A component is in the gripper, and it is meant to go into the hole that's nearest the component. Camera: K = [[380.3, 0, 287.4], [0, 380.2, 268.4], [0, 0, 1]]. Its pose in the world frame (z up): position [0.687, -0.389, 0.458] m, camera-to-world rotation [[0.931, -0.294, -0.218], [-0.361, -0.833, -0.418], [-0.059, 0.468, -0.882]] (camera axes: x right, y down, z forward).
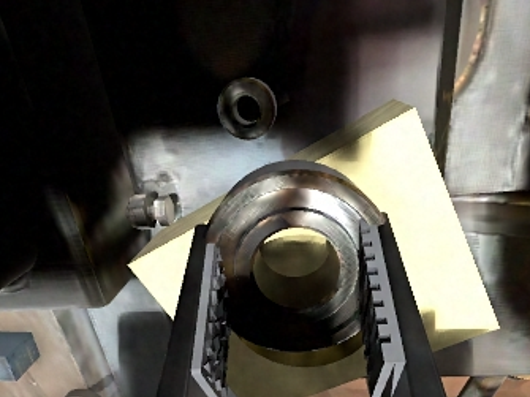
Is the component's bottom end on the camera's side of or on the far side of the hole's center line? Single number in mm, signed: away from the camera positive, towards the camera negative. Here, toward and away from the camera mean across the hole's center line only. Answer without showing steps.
-25.1

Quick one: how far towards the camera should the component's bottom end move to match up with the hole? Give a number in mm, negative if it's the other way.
-25.1

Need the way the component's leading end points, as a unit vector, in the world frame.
[-0.10, -0.07, -0.99]

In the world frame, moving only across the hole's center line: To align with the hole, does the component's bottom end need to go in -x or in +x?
-x

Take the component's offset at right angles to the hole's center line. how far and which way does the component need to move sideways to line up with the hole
3.9 mm right

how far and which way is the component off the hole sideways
3.9 mm left

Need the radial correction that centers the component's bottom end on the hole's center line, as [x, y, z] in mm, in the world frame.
[-6.5, -24.6, 0.0]

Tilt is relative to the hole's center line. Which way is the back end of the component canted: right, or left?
It's canted right.

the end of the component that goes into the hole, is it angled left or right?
left

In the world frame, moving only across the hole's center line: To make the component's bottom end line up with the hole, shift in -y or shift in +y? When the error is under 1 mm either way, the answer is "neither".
-y

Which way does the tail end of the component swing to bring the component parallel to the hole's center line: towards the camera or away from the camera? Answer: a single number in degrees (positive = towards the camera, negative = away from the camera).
-6

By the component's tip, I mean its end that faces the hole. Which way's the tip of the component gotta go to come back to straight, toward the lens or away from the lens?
Toward

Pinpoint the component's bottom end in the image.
(294, 243)

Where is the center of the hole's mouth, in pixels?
(302, 307)

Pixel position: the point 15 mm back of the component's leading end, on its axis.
(296, 261)

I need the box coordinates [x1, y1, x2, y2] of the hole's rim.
[224, 234, 382, 366]

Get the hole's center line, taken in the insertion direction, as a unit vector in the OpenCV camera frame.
[0.06, -0.47, 0.88]

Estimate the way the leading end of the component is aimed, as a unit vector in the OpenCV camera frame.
[-0.01, -0.37, 0.93]

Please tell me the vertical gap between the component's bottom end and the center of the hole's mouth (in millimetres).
3.3

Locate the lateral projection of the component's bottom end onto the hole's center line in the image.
(302, 312)

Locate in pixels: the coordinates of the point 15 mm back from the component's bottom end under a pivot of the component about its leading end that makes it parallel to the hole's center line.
(292, 266)

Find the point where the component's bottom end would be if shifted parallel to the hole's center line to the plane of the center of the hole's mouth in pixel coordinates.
(295, 239)
